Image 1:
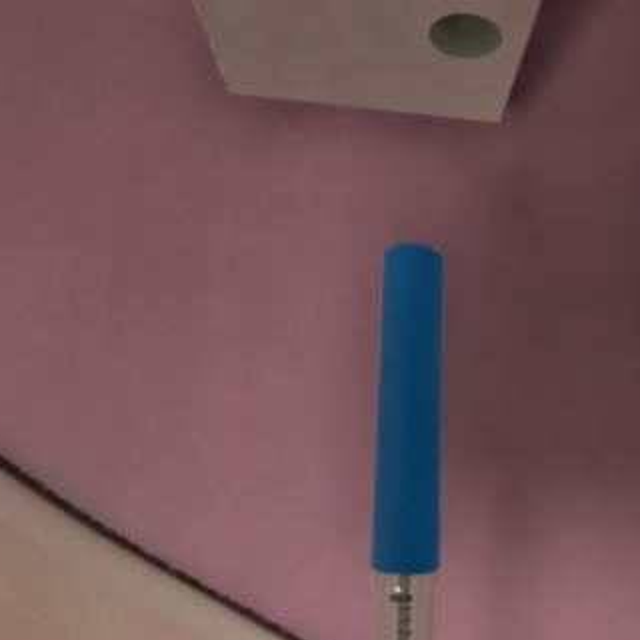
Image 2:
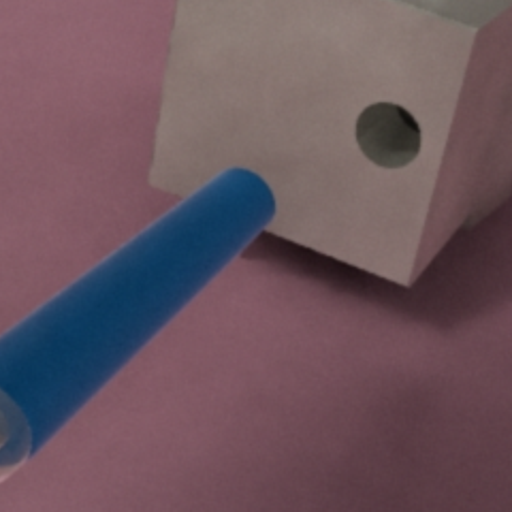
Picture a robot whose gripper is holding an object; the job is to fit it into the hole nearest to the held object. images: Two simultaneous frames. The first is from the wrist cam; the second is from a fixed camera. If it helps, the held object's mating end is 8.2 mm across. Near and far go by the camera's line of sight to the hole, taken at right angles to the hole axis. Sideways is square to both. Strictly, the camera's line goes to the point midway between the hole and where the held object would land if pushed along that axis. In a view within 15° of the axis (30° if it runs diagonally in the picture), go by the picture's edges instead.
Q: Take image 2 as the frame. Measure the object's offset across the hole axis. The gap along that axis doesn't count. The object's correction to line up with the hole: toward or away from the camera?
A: Toward
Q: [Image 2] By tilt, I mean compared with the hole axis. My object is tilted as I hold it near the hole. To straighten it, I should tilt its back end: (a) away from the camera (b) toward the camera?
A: b
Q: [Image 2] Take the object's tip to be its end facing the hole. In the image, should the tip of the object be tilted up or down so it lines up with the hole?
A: down
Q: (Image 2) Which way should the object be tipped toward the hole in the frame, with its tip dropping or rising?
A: dropping
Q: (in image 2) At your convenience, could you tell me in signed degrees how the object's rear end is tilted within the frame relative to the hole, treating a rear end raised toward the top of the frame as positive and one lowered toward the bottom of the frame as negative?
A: -3°
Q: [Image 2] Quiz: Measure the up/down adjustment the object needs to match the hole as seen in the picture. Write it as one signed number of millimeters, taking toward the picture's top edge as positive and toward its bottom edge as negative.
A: -4.7 mm
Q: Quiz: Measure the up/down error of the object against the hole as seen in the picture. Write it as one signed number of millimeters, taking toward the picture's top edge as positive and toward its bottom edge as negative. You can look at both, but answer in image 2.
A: +4.7 mm
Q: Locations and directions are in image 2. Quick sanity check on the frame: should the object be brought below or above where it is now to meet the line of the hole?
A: Below
